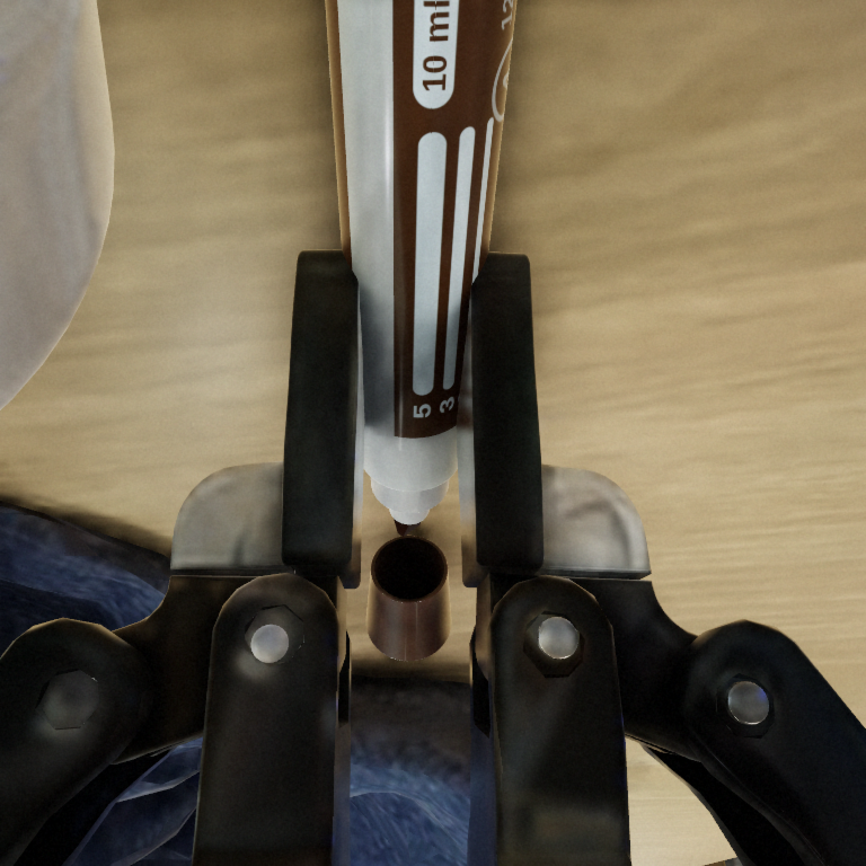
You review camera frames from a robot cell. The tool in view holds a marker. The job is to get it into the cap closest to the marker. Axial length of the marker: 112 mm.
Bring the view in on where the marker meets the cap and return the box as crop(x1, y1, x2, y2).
crop(280, 330, 650, 700)
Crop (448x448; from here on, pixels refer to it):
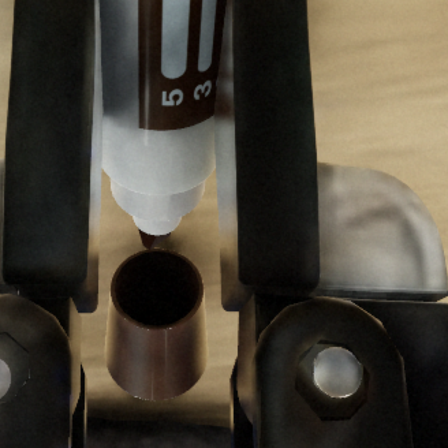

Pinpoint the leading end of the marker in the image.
x=158, y=242

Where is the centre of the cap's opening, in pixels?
x=157, y=287

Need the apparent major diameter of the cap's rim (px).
85 px

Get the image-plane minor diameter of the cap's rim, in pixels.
74 px

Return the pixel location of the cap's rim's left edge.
x=114, y=287

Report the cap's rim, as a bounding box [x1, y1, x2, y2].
[114, 251, 199, 325]

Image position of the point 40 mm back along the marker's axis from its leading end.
x=164, y=29

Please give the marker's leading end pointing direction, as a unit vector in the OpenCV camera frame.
[-0.04, 0.68, 0.73]

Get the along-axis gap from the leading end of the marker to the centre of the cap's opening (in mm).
22.5 mm

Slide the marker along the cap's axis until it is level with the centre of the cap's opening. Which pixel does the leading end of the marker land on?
x=157, y=318

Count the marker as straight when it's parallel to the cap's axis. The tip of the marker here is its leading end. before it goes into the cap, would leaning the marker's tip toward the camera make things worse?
yes

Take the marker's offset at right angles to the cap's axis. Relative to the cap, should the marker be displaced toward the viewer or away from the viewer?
Away from the viewer

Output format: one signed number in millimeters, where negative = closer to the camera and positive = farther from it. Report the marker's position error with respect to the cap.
-5.7
